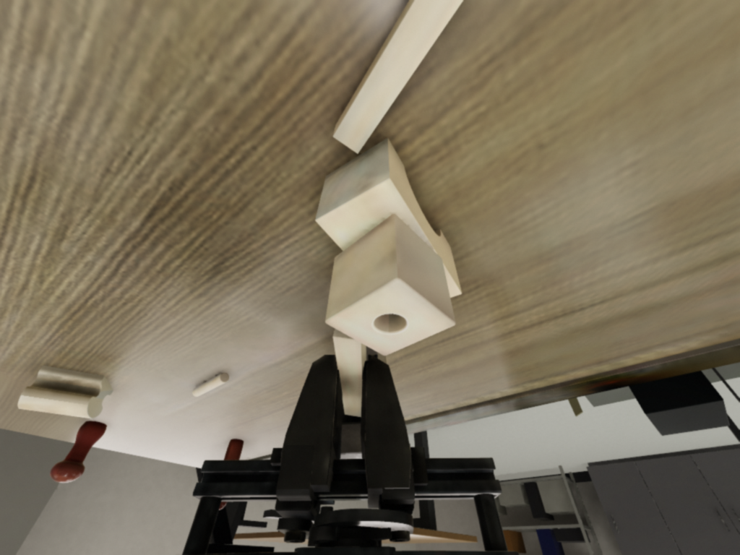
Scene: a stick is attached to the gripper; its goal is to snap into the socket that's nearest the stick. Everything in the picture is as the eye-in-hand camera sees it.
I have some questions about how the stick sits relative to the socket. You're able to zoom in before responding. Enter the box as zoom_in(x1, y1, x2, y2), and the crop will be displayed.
zoom_in(310, 360, 410, 460)
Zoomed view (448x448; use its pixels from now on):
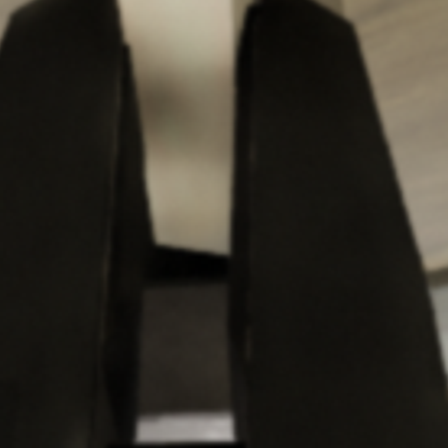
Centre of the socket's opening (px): [192, 225]
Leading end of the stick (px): [206, 207]
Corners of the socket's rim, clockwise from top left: [149, 179], [242, 171], [239, 274], [141, 280]
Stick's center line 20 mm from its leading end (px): [200, 128]
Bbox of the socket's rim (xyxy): [141, 171, 242, 280]
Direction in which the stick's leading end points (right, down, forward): [0.00, 0.71, 0.70]
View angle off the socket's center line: 26 degrees
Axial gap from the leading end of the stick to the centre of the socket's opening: 3.8 mm
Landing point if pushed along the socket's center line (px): [215, 219]
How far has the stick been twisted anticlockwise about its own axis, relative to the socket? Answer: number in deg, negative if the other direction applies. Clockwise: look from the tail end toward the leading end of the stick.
-7
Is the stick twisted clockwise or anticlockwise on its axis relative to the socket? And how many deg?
Clockwise, 7 degrees
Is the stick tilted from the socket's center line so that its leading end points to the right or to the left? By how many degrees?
Left, 13 degrees
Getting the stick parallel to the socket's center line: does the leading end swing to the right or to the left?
Right
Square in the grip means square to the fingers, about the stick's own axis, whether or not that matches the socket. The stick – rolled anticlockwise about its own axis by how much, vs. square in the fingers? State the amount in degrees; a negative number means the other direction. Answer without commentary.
-9
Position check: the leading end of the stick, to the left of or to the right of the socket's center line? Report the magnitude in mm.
Right, 2.7 mm
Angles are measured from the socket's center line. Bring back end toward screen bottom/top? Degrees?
Toward screen bottom, 2°
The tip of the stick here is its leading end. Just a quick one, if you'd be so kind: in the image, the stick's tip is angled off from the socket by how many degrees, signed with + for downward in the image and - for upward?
+2°
